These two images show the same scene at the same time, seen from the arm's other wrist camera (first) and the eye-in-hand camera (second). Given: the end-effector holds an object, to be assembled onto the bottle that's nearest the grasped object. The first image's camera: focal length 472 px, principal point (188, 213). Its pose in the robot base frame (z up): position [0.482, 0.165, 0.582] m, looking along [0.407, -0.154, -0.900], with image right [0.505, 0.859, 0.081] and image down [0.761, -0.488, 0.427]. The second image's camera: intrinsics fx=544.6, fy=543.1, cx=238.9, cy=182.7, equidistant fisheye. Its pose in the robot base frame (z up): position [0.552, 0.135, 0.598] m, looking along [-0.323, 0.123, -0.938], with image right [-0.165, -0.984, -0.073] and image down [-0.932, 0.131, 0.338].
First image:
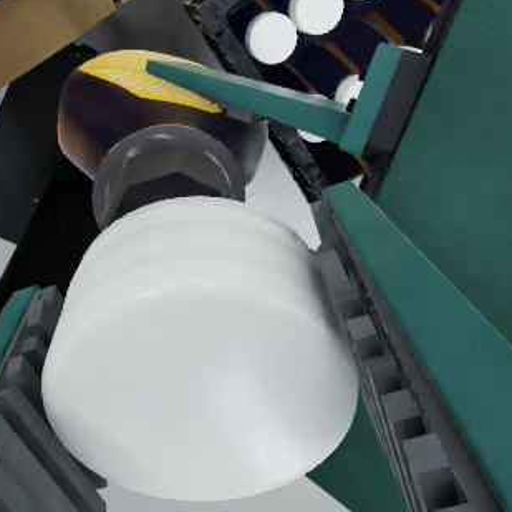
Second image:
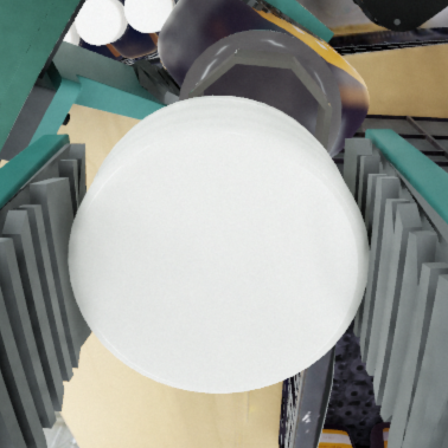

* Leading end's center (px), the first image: (198, 305)
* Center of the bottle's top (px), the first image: (171, 233)
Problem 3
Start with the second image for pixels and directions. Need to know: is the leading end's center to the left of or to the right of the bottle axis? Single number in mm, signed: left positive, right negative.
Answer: 3.4
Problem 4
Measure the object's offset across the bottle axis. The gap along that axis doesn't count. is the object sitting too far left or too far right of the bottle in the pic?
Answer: too far left
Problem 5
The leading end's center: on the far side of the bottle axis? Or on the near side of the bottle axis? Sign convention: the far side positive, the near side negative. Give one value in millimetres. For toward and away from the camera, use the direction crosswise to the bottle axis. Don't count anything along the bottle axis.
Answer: 5.5
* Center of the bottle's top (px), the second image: (258, 130)
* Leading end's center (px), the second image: (218, 218)
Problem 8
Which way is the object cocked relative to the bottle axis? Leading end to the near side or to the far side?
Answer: Far side
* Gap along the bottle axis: 34.8 mm
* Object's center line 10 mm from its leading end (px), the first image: (198, 355)
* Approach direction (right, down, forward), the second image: [0.07, -0.34, 0.94]
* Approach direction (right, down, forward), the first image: [-0.08, -0.43, 0.90]
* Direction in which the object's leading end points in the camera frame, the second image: [-0.04, -0.32, 0.95]
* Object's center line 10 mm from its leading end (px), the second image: (218, 247)
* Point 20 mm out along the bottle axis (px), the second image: (253, 159)
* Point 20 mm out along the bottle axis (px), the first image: (177, 284)
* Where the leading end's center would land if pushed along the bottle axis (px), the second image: (236, 151)
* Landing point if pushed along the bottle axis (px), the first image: (182, 208)
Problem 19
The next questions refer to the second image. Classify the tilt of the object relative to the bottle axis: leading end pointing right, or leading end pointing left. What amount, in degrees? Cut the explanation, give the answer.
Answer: 6 degrees left
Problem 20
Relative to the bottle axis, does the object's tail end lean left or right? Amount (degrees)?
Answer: 6 degrees right
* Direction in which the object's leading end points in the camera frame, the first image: [0.02, -0.48, 0.88]
